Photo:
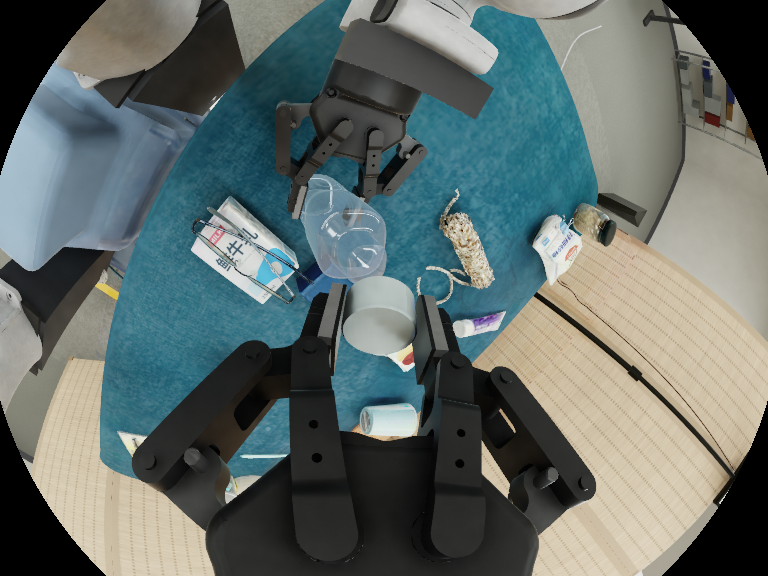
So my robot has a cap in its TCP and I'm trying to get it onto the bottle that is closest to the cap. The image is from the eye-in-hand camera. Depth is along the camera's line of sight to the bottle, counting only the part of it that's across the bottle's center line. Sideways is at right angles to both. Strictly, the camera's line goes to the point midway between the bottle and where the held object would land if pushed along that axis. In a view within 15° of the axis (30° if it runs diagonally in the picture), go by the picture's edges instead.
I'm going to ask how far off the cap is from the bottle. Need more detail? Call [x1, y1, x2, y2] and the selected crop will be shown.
[280, 180, 450, 350]
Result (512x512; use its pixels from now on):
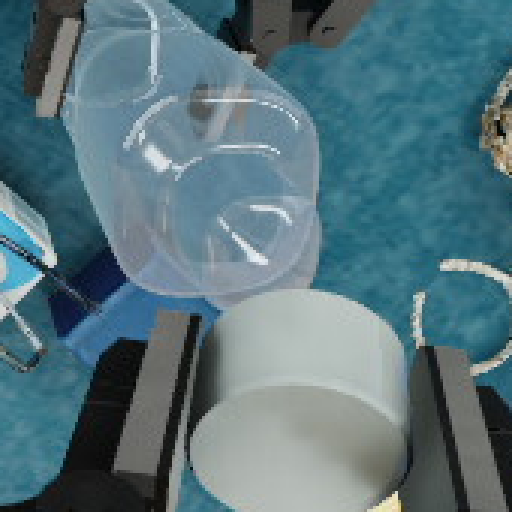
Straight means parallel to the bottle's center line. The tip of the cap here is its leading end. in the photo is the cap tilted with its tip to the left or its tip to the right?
right
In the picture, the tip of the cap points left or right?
right
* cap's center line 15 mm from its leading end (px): (298, 445)
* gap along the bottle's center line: 38.0 mm
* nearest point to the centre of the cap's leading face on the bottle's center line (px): (343, 360)
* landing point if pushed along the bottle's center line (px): (227, 265)
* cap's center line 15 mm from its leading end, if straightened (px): (341, 429)
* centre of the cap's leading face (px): (301, 373)
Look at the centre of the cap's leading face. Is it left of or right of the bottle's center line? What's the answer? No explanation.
left
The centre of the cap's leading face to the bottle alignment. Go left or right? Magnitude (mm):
right, 6.6 mm
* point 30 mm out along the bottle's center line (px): (323, 334)
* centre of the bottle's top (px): (262, 255)
